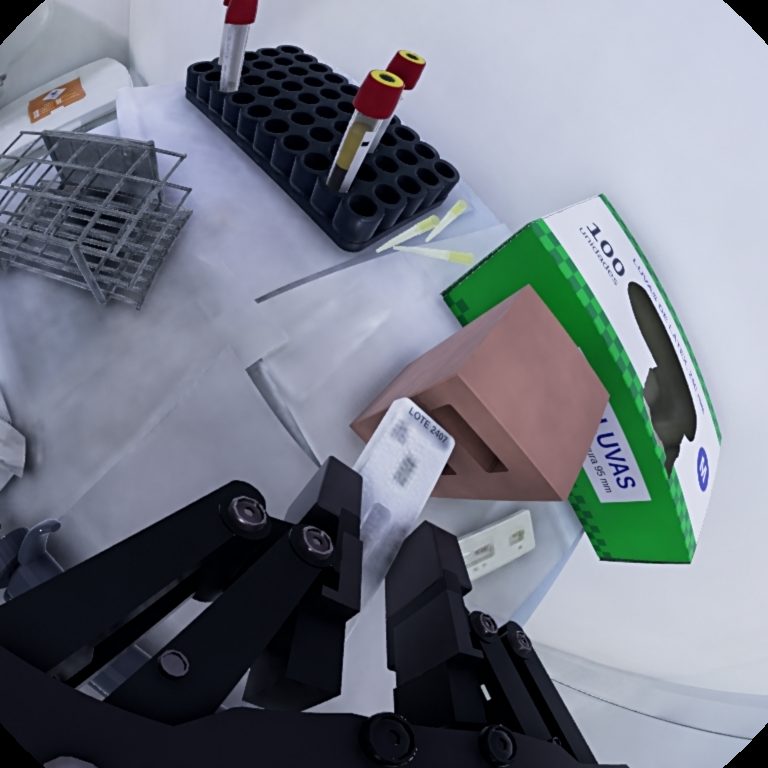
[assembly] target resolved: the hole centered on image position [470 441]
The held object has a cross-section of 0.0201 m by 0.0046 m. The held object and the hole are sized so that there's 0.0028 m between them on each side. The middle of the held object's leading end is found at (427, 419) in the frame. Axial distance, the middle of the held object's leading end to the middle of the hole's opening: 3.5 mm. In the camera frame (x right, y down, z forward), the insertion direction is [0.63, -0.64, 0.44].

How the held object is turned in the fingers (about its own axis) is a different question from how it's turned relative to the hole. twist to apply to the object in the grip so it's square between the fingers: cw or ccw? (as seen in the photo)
ccw

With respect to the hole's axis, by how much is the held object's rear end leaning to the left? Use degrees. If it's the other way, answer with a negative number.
-10

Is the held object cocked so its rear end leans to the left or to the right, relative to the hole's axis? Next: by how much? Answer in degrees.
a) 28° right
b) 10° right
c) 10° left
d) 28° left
b

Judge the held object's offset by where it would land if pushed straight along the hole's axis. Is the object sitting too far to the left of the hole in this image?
Yes

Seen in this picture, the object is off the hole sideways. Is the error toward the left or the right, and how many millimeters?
Toward the left, 13 mm

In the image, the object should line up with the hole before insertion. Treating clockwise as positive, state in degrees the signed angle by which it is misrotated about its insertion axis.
+7°

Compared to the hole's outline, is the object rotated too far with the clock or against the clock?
with

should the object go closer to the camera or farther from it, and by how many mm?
farther from the camera, 2 mm

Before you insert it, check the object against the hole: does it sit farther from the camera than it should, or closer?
Closer

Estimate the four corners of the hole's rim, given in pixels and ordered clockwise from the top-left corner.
(429, 410), (449, 403), (510, 471), (486, 473)

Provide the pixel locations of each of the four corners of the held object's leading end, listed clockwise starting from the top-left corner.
(395, 397), (405, 394), (457, 440), (446, 441)

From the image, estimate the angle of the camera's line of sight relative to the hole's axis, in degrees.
62°

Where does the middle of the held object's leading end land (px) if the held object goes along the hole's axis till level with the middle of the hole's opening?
(434, 410)

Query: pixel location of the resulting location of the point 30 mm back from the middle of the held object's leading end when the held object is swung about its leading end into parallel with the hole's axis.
(351, 507)
